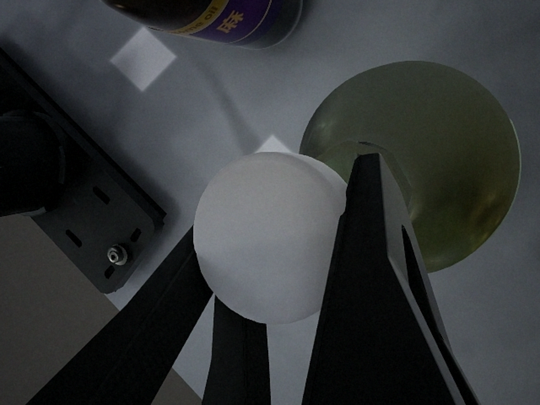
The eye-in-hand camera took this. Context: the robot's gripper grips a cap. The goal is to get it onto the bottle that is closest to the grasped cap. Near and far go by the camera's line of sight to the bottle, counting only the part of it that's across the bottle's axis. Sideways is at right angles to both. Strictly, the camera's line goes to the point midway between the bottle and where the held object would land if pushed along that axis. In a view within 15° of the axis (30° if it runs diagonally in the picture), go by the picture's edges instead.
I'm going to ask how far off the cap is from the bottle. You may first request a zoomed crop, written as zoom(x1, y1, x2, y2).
zoom(170, 100, 450, 380)
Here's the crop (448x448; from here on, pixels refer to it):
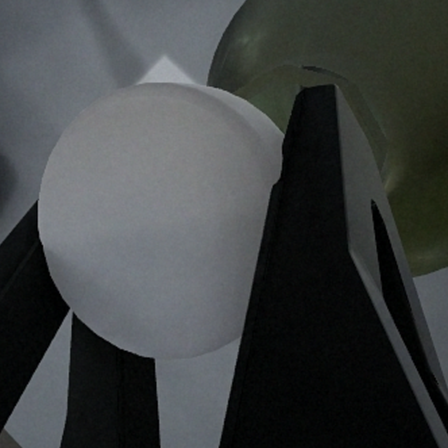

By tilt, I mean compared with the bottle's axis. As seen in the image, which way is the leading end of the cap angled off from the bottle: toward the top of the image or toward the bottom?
bottom

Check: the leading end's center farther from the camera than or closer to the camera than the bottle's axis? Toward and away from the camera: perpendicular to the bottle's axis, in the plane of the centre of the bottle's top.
farther
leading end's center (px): [191, 212]
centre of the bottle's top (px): [286, 160]
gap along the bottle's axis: 20.2 mm
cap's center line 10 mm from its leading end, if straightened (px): [160, 230]
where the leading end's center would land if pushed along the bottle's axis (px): [241, 183]
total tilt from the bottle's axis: 6.1°
